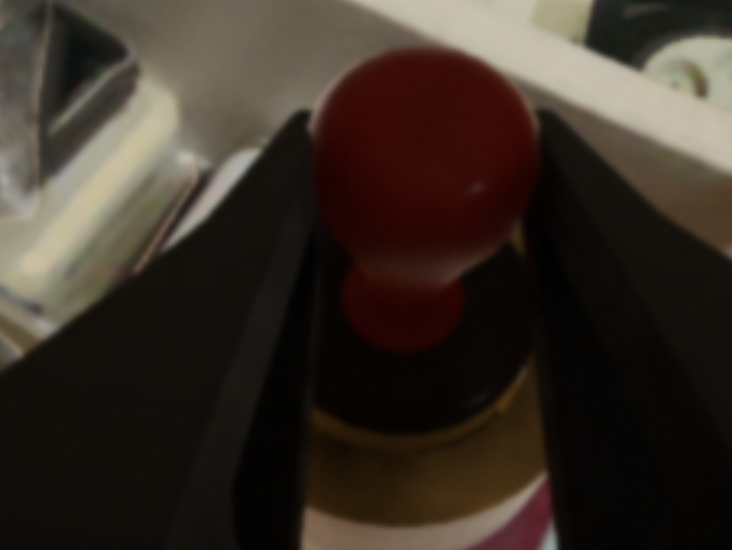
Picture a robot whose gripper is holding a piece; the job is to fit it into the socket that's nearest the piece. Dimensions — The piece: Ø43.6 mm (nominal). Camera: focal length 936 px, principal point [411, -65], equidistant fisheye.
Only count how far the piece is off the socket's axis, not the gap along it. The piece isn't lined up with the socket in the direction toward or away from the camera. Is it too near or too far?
Too near
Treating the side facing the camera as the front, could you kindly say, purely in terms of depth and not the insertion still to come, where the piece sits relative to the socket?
In front of it
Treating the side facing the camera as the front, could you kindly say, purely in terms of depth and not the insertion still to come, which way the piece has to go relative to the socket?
Toward the back
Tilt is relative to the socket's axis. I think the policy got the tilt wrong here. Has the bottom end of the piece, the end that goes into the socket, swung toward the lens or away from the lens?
away
